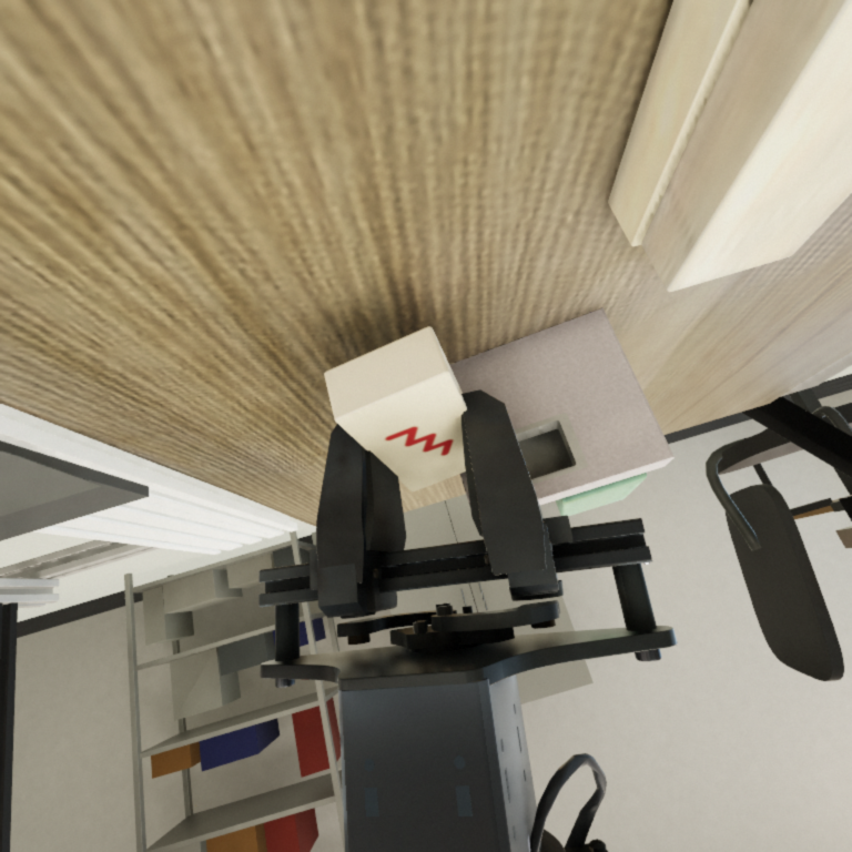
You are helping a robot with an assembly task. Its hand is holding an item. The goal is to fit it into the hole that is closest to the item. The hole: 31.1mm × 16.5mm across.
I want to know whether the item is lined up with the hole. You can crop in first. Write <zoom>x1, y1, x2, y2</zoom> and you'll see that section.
<zoom>240, 190, 650, 600</zoom>
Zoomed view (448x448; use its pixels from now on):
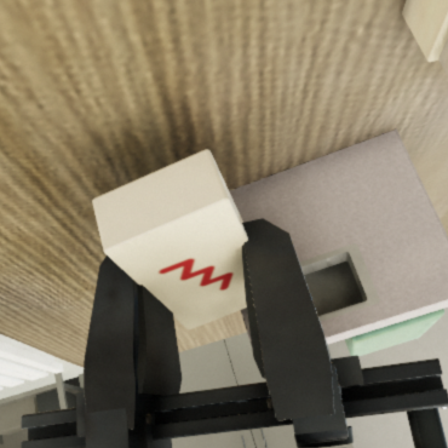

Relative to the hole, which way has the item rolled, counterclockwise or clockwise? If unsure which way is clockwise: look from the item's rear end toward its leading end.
counterclockwise

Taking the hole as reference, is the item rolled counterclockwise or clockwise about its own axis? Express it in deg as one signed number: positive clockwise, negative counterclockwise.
-4

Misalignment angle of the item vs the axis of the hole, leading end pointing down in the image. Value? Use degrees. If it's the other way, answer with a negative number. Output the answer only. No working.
8

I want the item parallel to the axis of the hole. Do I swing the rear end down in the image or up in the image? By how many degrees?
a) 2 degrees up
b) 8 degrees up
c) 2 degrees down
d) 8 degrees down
d

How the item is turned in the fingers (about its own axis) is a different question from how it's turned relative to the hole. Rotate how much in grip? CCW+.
-13°

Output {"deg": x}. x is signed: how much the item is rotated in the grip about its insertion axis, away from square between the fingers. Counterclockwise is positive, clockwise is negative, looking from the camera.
{"deg": 13}

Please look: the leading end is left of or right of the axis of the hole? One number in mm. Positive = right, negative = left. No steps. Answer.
-26.4

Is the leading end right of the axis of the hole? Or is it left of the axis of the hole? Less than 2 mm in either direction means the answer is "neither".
left

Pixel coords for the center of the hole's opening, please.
(309, 291)

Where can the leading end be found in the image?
(224, 293)

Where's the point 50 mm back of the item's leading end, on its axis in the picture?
(173, 220)

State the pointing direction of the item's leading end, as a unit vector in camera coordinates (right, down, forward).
[0.27, 0.40, 0.87]

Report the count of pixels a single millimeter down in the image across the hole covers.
3.1

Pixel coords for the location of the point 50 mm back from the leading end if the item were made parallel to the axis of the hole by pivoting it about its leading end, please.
(178, 246)

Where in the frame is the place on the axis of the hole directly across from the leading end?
(308, 289)

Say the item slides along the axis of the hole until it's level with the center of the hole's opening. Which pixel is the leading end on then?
(226, 295)

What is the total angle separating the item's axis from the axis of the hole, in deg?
8 degrees
